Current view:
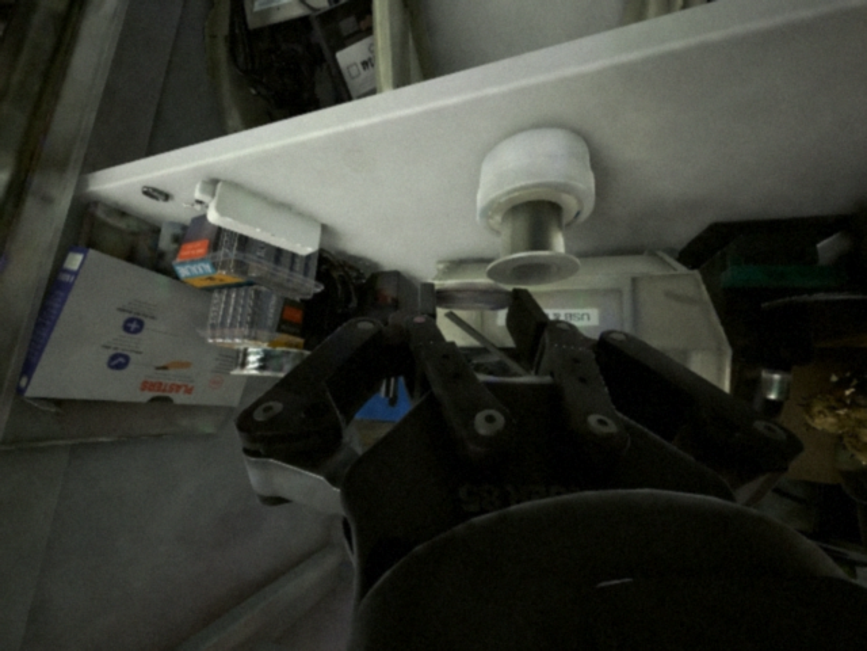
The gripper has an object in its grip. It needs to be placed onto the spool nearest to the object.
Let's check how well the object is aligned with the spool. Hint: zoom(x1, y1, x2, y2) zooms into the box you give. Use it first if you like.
zoom(310, 100, 600, 390)
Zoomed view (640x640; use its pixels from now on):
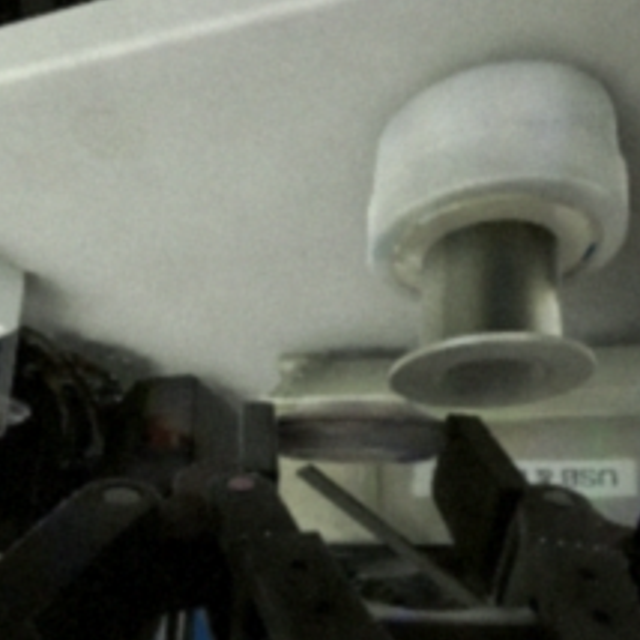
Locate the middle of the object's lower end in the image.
(356, 409)
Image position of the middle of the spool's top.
(488, 379)
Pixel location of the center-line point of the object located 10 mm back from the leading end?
(355, 451)
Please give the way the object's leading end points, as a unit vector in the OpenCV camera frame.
[0.03, -1.00, 0.04]
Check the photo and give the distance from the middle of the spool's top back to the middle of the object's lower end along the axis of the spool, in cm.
0.56
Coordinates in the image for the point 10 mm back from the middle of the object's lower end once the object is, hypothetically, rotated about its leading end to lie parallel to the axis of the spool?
(355, 450)
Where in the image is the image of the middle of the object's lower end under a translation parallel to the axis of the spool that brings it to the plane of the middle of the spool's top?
(357, 386)
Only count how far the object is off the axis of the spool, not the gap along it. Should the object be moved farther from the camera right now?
No
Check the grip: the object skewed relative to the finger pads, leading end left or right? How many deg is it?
1° left
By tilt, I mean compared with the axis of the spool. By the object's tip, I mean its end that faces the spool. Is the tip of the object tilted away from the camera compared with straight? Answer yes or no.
no
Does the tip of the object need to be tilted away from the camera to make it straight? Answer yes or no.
yes
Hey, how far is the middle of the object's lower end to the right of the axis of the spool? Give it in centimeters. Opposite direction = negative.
-2.94
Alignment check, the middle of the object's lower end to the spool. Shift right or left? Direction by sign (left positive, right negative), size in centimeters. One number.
-2.94
